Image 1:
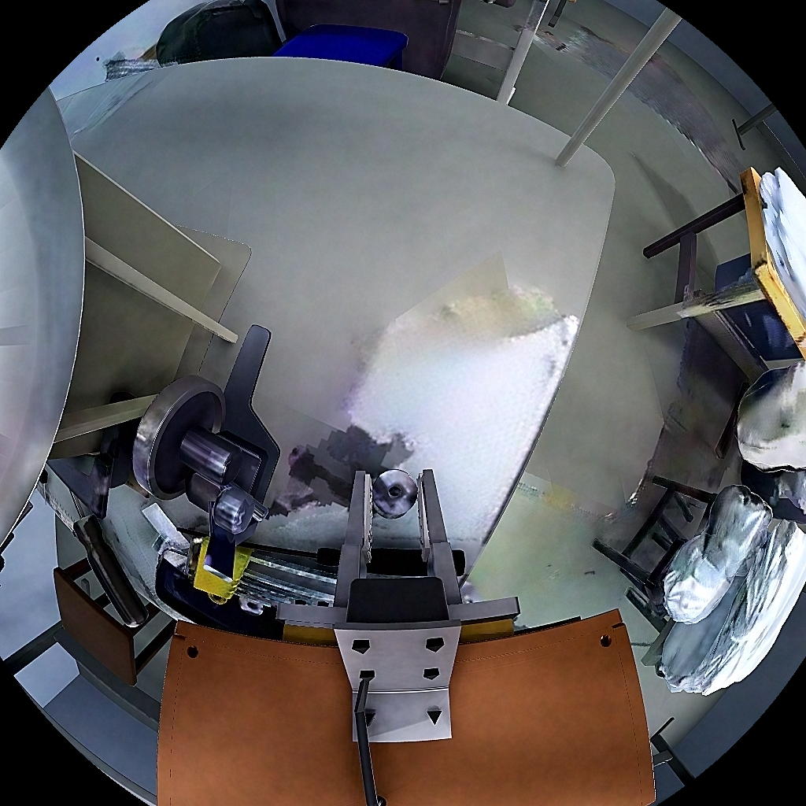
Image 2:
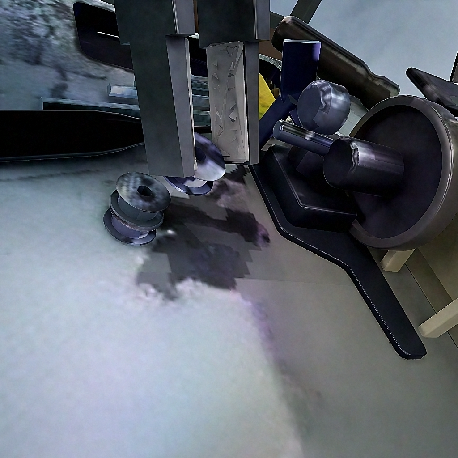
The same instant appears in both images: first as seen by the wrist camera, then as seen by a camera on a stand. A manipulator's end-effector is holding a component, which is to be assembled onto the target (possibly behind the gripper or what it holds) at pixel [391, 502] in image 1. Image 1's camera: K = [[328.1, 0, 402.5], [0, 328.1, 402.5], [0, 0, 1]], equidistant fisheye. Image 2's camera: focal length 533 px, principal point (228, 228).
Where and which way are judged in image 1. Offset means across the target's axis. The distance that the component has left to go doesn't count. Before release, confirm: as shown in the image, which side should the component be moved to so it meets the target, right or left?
Left
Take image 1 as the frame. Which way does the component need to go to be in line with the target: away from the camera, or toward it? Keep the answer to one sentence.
It needs to go away from the camera.
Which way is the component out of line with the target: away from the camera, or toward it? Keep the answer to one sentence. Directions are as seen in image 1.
It is out of line toward the camera.
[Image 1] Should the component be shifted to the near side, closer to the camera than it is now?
No
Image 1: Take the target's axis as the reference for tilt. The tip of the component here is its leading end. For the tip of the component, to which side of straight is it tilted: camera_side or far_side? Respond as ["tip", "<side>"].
["tip", "far_side"]
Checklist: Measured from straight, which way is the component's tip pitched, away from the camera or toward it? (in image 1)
The tip is pitched 9° away from the camera.
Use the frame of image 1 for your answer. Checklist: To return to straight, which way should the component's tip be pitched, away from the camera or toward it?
The tip should be pitched 9° toward the camera.
